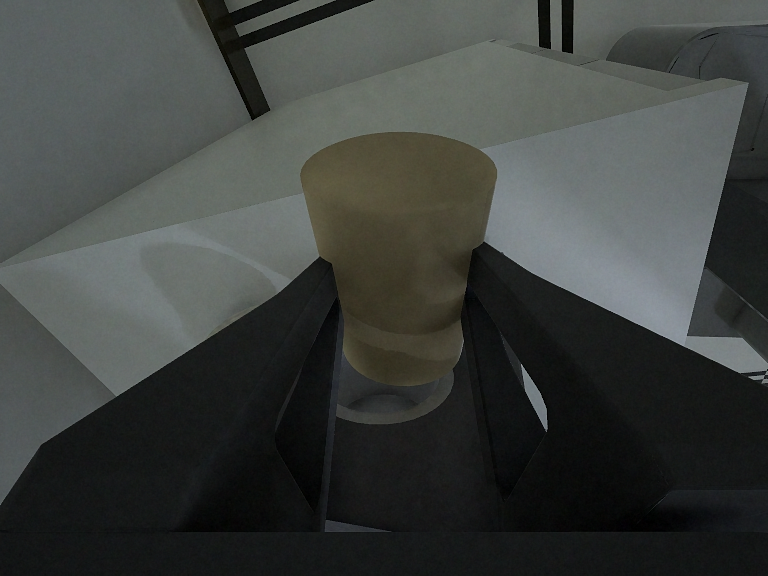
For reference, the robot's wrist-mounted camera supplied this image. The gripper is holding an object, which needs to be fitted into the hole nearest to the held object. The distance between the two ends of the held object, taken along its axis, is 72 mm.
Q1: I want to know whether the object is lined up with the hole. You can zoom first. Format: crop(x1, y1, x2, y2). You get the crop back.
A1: crop(260, 90, 660, 490)
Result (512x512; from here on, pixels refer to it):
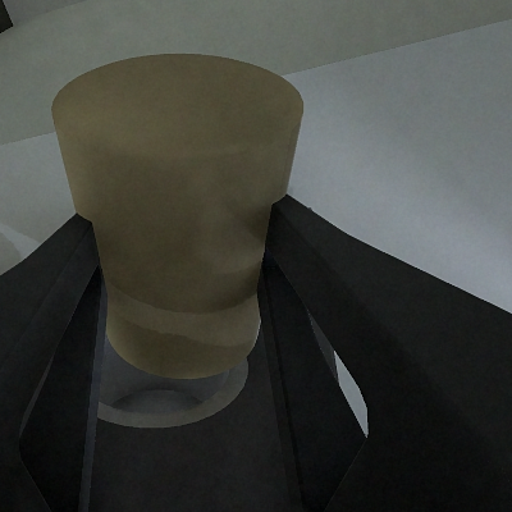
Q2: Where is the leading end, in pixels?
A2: (181,326)
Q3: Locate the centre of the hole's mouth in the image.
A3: (151,361)
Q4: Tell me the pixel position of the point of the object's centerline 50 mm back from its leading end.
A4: (179,191)
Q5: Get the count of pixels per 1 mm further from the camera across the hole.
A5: 2.6
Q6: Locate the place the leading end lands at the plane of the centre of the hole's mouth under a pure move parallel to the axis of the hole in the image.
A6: (182,350)
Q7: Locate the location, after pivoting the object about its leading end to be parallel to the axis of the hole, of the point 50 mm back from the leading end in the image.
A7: (175,163)
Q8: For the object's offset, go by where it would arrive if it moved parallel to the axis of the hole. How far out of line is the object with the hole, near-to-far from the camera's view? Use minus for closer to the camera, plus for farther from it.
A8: +3.7 mm
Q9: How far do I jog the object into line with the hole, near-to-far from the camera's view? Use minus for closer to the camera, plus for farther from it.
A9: -3.7 mm
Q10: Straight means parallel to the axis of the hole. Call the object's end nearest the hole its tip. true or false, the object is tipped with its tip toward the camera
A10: false
